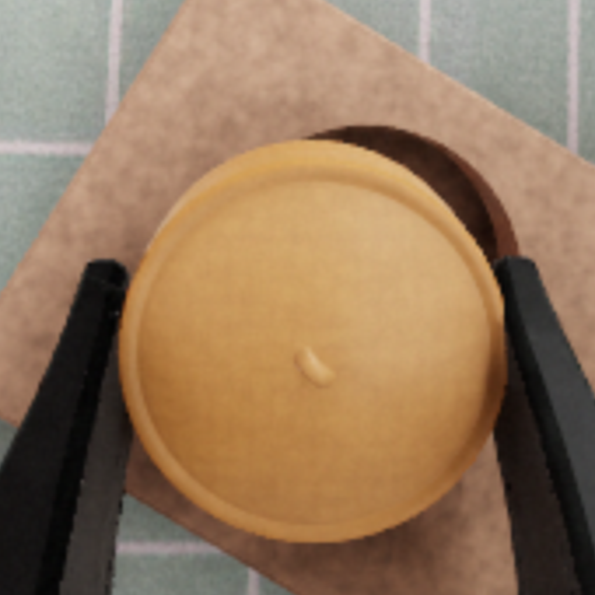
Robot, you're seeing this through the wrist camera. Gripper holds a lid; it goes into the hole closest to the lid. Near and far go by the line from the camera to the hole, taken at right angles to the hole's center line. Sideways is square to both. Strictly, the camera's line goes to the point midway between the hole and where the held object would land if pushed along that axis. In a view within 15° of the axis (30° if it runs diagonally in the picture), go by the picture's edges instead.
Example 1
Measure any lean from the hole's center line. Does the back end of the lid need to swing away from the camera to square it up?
No
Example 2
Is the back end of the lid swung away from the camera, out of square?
Yes
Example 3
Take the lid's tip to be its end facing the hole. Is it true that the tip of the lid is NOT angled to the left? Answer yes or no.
yes
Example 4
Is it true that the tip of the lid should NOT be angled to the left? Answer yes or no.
no
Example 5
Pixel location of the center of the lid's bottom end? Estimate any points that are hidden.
x=309, y=310
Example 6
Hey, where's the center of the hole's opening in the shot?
x=368, y=283
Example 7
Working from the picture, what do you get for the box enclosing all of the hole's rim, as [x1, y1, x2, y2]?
[209, 124, 523, 445]
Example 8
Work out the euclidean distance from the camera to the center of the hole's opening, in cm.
15.8 cm
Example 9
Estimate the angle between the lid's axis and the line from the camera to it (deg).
23
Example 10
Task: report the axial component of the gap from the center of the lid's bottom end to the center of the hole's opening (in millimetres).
14.6
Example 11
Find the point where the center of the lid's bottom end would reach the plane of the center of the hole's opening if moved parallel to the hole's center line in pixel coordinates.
x=303, y=289
